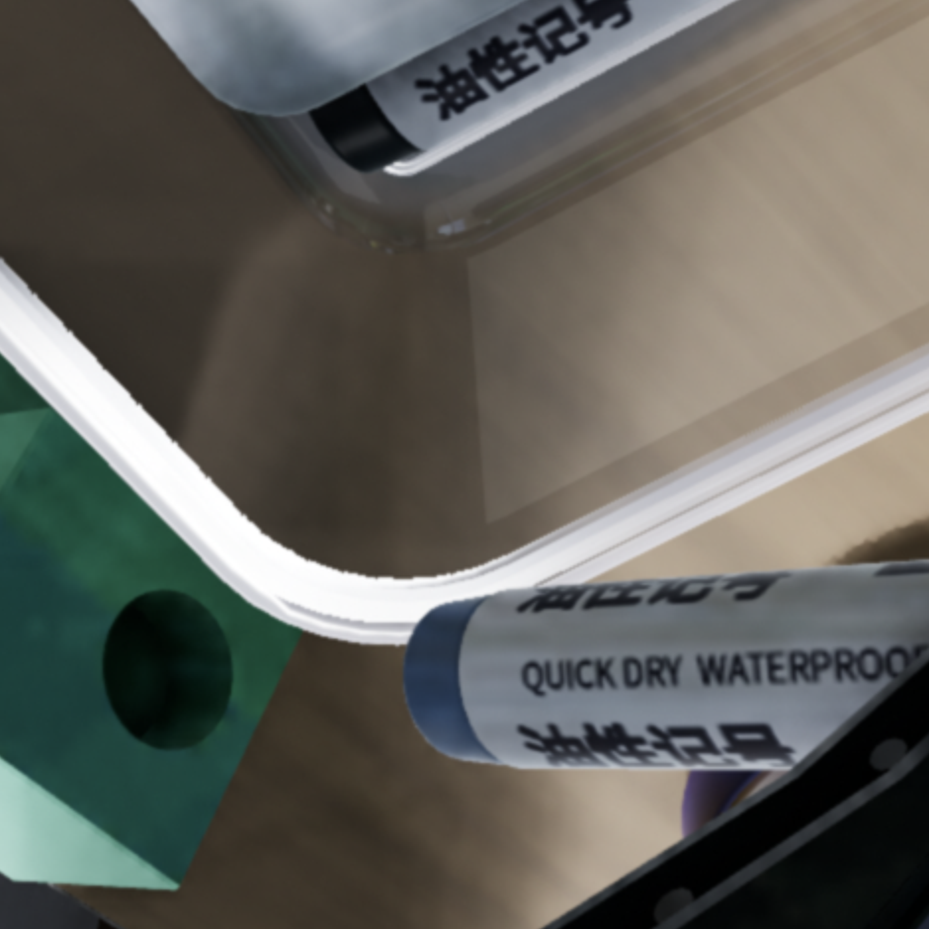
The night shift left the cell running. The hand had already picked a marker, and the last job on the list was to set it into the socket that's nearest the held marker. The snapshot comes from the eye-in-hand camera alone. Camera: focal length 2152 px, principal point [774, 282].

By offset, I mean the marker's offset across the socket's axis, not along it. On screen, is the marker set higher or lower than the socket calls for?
lower
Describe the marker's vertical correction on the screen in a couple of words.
Move it up
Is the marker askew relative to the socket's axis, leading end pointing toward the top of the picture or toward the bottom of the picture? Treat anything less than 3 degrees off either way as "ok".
ok
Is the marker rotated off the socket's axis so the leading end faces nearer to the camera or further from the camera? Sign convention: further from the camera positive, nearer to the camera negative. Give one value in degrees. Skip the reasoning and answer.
0
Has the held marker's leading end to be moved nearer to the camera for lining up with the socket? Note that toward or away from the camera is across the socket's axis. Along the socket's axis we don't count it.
No
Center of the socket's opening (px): [169, 669]
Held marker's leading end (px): [455, 680]
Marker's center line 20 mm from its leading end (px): [625, 674]
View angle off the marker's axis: 47 degrees
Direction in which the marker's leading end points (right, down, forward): [-0.82, 0.13, 0.55]
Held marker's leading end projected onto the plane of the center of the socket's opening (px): [140, 686]
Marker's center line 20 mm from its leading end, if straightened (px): [624, 677]
